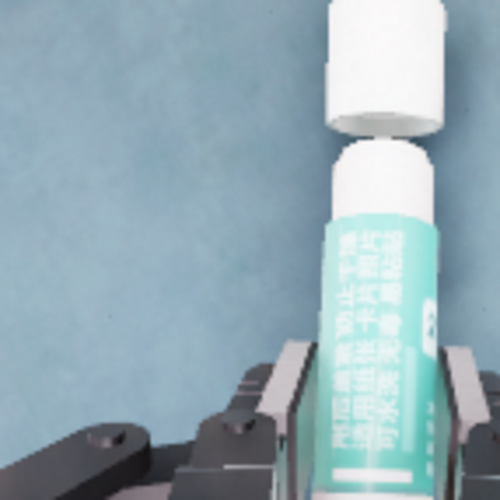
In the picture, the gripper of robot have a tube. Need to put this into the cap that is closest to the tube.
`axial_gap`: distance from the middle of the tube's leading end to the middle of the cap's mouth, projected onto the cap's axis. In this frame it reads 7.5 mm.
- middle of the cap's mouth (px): [384, 126]
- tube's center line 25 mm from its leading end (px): [380, 269]
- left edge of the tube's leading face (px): [341, 157]
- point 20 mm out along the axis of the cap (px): [382, 218]
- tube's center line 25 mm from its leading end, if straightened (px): [381, 274]
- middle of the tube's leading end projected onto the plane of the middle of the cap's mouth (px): [385, 123]

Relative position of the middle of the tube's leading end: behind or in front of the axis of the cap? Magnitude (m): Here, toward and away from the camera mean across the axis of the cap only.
Hard to tell from this view: somewhere between 0.0100 m in front and 0.0040 m behind. A closer look or another angle would help.

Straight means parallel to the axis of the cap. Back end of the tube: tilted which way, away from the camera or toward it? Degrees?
Toward the camera, 15°
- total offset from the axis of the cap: 0.0028 m
